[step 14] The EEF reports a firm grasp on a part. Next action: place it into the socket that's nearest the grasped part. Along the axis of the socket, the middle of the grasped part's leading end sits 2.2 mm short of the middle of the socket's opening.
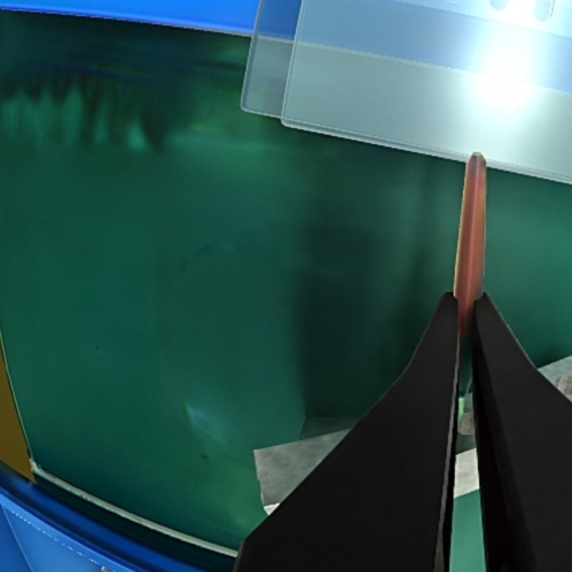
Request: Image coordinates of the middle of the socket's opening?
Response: (467, 423)
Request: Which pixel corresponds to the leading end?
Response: (458, 420)
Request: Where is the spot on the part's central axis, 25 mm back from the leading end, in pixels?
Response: (463, 364)
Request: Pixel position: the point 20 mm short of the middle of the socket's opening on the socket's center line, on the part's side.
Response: (471, 383)
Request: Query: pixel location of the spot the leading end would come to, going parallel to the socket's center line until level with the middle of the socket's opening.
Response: (458, 424)
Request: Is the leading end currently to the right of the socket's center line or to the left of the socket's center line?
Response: left
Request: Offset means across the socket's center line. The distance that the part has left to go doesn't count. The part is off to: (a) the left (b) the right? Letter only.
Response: a
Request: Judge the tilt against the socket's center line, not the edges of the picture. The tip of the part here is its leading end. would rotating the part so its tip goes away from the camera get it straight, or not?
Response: yes
